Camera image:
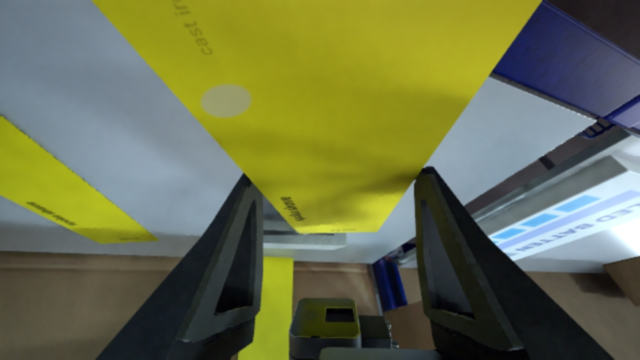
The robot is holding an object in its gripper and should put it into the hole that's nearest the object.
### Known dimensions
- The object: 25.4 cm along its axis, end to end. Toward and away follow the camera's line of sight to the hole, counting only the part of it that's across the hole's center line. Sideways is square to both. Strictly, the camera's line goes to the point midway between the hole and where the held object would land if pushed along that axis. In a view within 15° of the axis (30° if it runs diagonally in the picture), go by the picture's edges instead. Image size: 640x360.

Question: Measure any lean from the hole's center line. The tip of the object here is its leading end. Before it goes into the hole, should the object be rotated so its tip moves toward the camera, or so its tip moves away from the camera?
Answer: It should be rotated so its tip moves toward the camera.
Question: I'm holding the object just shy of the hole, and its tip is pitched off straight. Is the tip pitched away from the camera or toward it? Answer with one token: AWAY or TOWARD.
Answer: AWAY
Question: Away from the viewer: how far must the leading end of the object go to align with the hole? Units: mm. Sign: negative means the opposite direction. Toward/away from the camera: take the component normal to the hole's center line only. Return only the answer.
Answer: -28.0
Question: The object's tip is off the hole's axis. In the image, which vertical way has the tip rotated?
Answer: Down
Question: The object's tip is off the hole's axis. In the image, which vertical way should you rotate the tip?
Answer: Up
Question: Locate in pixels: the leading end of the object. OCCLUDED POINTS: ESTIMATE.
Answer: (338, 232)
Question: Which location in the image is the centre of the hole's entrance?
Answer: (299, 232)
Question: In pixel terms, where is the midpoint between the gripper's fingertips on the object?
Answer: (335, 175)
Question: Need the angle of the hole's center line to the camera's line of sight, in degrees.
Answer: 17
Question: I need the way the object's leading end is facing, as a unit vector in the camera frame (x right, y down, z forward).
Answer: [0.08, 0.41, 0.91]
